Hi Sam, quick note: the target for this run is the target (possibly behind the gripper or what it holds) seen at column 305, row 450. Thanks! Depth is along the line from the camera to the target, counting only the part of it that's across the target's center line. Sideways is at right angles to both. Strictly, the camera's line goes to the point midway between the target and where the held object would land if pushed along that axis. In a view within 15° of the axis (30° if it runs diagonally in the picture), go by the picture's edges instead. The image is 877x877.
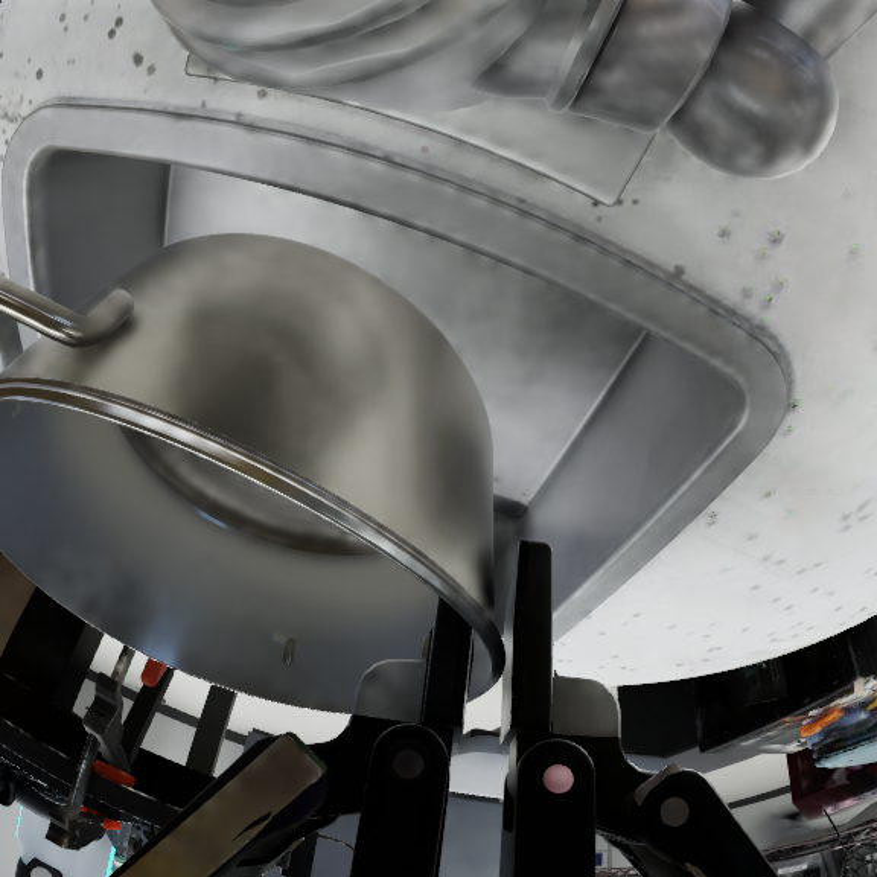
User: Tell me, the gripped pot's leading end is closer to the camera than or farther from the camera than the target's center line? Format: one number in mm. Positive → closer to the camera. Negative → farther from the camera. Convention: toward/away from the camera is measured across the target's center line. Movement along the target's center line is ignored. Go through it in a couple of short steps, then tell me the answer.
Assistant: Leading end at (282, 419), target at (305, 450)
Gap along the axis ≈ 9.3 mm
Pushed straight in, it lands at (294, 399)
Its miss has a component of 38.7 px closer to the camera
Scale that way ≈ 2.3 px/mm
Offset = 38.7 / 2.3 = 16.8 mm
Answer: +16.8

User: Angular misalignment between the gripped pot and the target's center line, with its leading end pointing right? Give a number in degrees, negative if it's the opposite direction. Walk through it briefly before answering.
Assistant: Leading end at (282, 419)
50 mm back along its center line: (212, 576)
If it were straight, that would be at (203, 566)
The difference has a component of 11.2 px right
At about 4.46 px/mm, that's 11.2 / 4.46 = 2.5 mm
Its back end leans asin(2.5 / 50) = 3° that way, so its leading end points left
Answer: -3

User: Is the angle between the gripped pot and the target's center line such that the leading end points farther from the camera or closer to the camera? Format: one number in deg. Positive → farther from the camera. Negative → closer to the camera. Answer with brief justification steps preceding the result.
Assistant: Leading end at (282, 419)
50 mm back along its center line: (212, 576)
If it were straight, that would be at (203, 566)
The difference has a component of 6.0 px farther from the camera
At about 1.88 px/mm, that's 6.0 / 1.88 = 3.2 mm
Its back end leans asin(3.2 / 50) = 4° that way, so its leading end points closer to the camera
Answer: -4

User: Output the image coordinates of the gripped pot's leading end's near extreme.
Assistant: (363, 277)

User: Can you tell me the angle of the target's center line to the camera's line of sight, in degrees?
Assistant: 48

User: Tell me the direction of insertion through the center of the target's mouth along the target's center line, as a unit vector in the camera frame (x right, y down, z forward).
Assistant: [0.08, -0.71, 0.70]

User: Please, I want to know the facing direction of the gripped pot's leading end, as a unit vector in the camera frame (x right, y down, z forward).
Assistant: [0.08, -0.77, 0.64]

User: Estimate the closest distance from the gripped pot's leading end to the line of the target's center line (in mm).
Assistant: 19.9

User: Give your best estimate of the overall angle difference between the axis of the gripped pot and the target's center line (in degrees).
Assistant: 5
